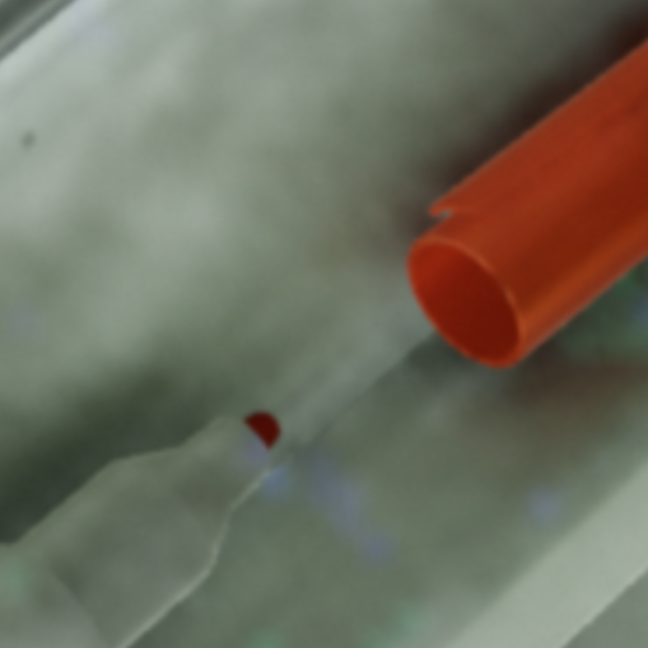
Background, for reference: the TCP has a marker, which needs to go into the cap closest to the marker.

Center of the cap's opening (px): (465, 302)
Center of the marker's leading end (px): (272, 420)
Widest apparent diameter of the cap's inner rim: 140 px
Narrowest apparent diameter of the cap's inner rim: 73 px
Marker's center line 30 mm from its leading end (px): (51, 611)
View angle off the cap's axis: 60°
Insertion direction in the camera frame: [0.78, -0.59, 0.21]
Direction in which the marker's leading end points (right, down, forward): [0.73, -0.61, 0.31]
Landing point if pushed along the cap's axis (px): (458, 276)
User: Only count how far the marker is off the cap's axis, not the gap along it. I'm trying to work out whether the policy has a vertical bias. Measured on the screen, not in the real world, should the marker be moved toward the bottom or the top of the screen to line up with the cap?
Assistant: Bottom
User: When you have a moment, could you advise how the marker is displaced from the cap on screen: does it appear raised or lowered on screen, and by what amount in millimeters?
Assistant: Raised, 2.5 mm
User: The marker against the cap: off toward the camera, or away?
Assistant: toward the camera
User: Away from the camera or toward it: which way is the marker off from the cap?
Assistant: toward
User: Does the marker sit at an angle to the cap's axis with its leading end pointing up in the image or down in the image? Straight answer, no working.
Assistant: Up
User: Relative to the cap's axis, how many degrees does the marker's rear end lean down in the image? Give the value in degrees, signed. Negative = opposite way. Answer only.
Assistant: 3
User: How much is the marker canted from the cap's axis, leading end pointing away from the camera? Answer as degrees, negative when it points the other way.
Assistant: 6
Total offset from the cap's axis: 3.2 mm
